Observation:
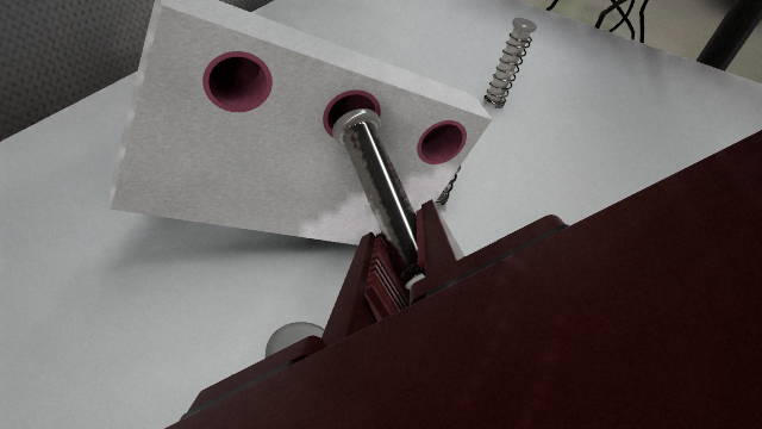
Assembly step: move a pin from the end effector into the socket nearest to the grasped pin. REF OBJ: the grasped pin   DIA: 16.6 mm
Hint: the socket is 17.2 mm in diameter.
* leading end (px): (355, 124)
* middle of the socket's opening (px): (352, 116)
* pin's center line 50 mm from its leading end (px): (410, 251)
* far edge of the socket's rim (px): (360, 134)
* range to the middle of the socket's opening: 18.1 cm
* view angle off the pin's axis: 54 deg
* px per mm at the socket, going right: 2.9
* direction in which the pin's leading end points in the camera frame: [-0.35, -0.83, 0.44]
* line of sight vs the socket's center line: 36 deg
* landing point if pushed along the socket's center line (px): (351, 116)
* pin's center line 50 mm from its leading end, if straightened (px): (403, 226)
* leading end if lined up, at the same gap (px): (356, 124)
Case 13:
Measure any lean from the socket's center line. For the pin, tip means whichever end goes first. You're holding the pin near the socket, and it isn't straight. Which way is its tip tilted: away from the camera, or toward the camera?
toward
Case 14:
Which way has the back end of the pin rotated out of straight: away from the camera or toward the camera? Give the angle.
Away from the camera, 16°
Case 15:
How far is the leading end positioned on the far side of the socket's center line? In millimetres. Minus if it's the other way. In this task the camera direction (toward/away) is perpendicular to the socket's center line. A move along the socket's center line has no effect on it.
-0.2
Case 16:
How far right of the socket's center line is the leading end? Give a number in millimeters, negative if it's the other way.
-0.3
